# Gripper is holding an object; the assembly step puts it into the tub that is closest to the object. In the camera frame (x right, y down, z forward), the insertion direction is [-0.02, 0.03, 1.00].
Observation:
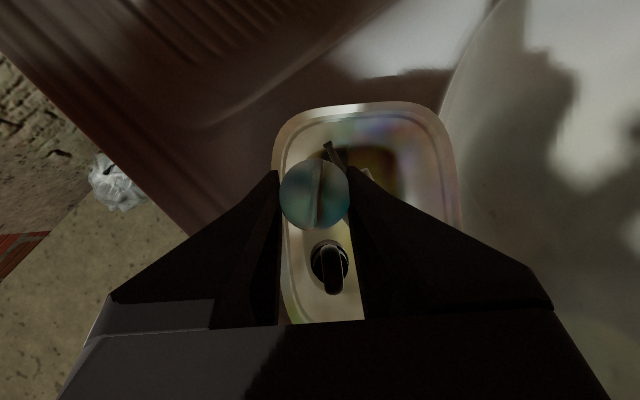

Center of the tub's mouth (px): (369, 222)
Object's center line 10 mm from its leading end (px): (315, 194)
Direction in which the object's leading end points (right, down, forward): [-0.10, 0.10, 0.99]
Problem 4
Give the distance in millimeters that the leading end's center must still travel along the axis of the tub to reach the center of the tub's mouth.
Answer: Unclear when looking along the axis: roughly 24 to 41 mm. A side view would settle it.
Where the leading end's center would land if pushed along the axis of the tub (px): (313, 199)
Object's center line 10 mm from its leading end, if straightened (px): (313, 196)
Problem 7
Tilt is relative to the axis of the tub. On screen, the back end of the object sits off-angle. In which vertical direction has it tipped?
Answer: Up
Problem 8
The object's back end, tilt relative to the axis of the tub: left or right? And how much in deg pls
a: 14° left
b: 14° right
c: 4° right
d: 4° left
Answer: c
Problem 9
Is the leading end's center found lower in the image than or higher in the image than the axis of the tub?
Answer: Higher
